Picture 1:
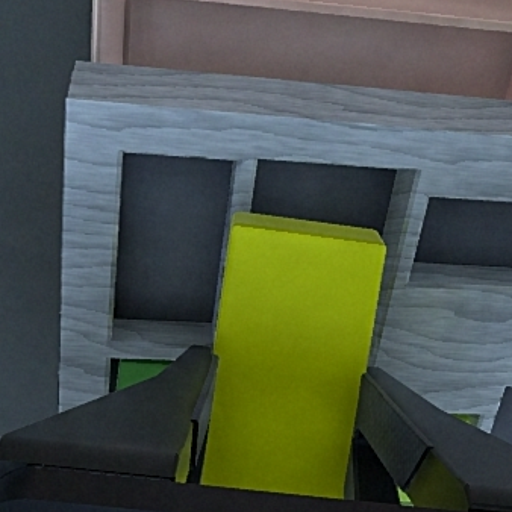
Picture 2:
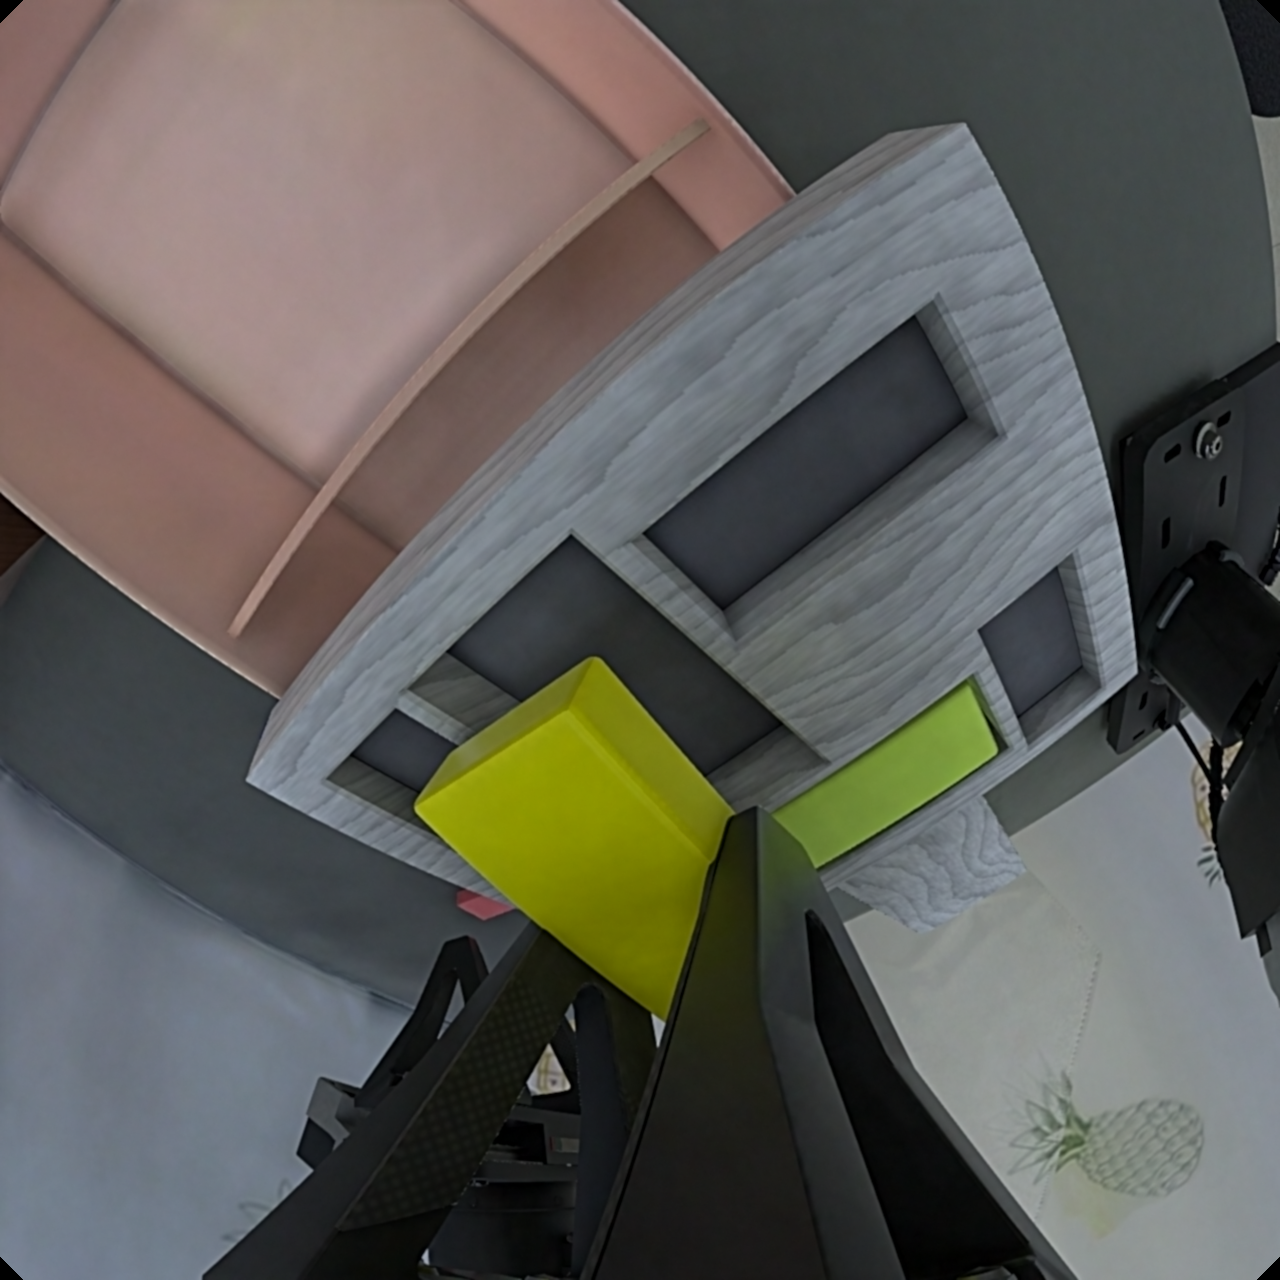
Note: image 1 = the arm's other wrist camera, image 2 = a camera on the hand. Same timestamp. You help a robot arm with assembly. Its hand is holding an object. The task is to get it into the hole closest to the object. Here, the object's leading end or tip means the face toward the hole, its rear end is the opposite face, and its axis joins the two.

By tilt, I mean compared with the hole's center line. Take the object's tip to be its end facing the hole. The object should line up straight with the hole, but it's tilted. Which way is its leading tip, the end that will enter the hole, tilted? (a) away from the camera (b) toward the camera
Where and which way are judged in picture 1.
a
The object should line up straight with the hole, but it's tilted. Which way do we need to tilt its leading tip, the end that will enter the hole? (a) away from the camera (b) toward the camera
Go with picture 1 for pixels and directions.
b
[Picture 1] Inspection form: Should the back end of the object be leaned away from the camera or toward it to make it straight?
The back end should be leaned 22.1° away from the camera.
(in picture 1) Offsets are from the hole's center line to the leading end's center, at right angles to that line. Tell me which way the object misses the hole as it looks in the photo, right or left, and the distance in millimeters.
Left, 8.3 millimeters
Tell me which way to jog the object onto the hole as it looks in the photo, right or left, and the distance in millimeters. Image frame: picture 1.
Right, 8.3 millimeters
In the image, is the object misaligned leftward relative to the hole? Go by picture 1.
Yes
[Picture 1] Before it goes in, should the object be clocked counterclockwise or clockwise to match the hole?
counterclockwise
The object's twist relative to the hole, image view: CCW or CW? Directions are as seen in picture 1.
CW
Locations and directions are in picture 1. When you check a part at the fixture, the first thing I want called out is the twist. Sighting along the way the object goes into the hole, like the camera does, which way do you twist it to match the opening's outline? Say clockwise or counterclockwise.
counterclockwise
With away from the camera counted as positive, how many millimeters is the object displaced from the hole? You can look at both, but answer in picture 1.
5.2 mm
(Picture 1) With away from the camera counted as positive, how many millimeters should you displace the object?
-5.2 mm
